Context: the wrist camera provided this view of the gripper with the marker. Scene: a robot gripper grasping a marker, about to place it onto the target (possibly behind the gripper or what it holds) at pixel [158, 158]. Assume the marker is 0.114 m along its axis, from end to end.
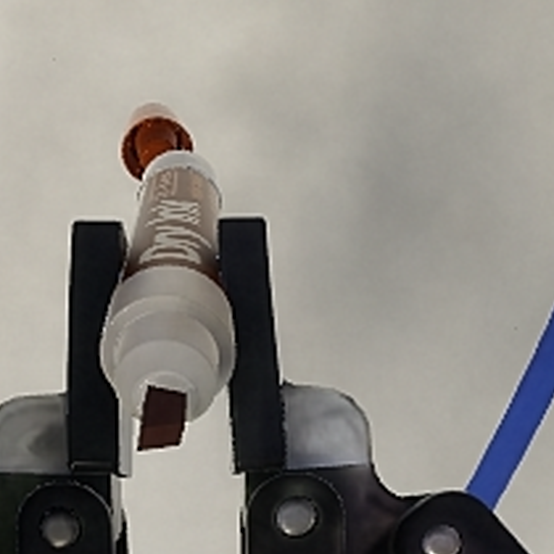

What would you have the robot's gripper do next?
Tilt the marker's rear end 4° right and 6° farther from the camera, pivoting on its leading end. Shift the marker 3.7 mm left and 4.5 mm closer to the camera. Then push it straight on.
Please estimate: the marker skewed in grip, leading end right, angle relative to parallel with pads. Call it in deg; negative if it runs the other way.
1
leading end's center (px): (180, 187)
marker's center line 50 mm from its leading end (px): (175, 254)
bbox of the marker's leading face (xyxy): [141, 150, 219, 224]
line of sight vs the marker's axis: 14°
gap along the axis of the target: 11.5 mm
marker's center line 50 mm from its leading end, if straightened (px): (201, 276)
